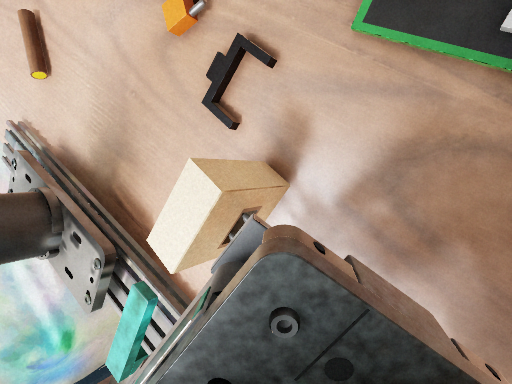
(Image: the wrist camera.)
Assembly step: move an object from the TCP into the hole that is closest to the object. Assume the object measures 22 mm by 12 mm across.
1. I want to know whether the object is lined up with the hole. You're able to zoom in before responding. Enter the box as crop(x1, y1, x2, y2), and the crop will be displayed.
crop(180, 180, 280, 280)
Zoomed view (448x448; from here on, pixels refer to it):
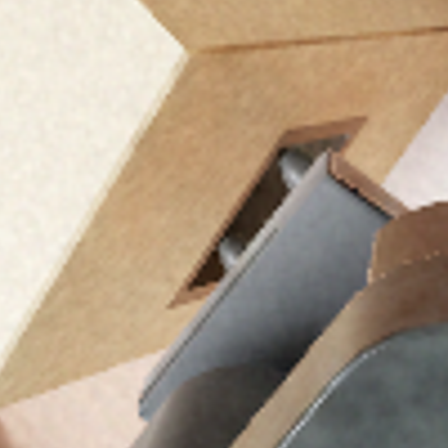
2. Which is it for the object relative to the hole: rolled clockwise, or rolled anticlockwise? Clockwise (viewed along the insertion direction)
clockwise
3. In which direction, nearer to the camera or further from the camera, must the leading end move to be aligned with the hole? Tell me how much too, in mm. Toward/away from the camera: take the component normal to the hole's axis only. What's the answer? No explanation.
9.3 mm further
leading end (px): (257, 199)
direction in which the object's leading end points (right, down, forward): [-0.65, -0.63, 0.43]
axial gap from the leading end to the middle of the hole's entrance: 1.3 mm
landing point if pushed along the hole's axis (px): (251, 193)
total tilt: 2°
